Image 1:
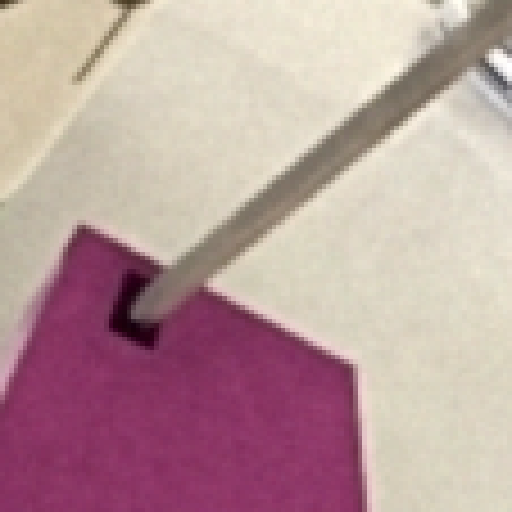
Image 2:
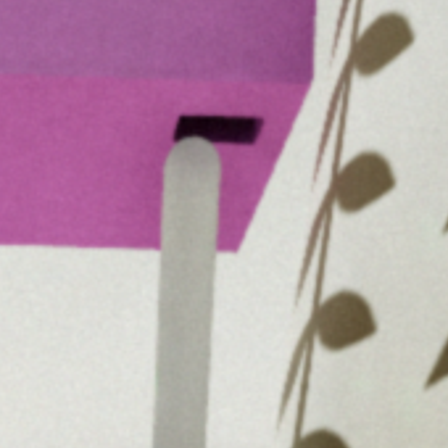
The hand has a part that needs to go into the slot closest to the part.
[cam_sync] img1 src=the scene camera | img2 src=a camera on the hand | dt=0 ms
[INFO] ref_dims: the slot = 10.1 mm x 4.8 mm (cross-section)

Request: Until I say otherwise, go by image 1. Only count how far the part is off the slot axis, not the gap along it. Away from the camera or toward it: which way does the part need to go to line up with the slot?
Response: away
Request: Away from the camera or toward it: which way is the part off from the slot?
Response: toward
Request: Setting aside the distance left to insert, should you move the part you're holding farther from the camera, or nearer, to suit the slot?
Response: Farther
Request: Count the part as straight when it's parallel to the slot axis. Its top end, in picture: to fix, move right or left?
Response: left
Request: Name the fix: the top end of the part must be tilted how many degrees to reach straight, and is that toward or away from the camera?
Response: 4 degrees toward the camera
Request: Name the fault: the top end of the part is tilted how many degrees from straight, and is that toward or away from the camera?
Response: 4 degrees away from the camera
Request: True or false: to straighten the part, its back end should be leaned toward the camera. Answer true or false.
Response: true
